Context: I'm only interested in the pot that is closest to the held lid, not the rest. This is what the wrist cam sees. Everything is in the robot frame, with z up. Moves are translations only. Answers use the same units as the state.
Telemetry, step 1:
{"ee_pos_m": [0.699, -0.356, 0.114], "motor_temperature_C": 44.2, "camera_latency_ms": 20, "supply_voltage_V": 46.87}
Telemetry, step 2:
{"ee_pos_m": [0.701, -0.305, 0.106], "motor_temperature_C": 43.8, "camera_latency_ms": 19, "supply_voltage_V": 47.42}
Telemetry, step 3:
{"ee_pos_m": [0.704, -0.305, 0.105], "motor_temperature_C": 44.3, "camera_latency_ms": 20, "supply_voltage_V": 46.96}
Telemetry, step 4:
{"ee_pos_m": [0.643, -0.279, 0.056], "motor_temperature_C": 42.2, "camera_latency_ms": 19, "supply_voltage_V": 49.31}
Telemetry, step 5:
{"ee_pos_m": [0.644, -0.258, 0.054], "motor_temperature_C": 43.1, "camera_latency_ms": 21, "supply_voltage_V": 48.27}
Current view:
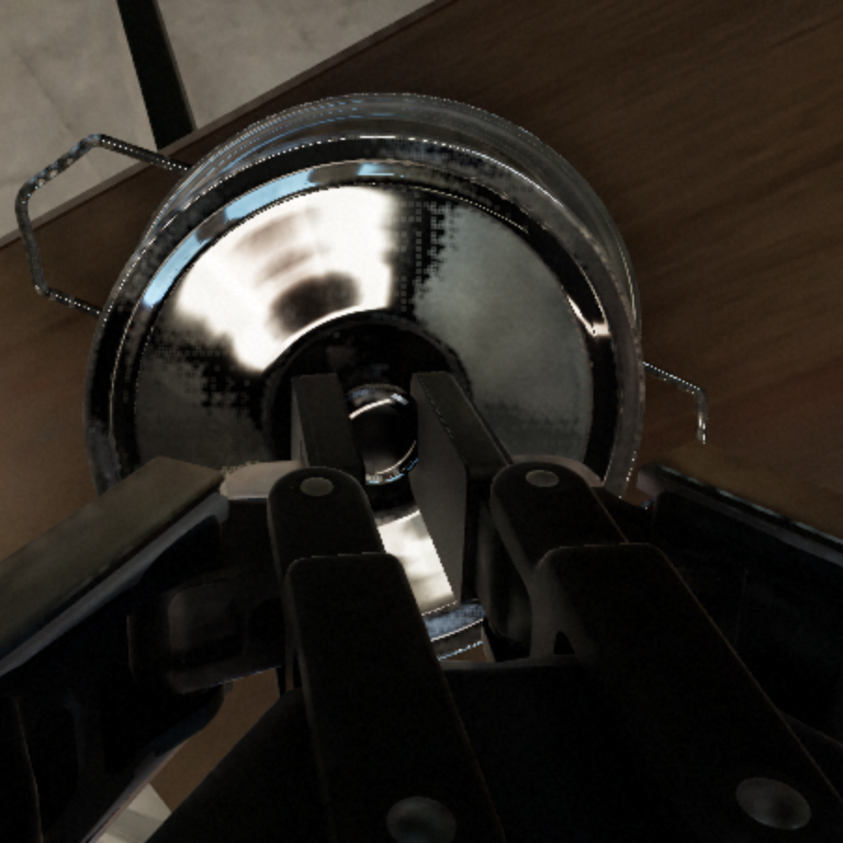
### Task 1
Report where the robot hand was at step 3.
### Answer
[0.704, -0.305, 0.105]
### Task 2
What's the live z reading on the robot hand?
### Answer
0.054
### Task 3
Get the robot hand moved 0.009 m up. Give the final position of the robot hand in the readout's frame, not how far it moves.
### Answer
[0.644, -0.258, 0.063]
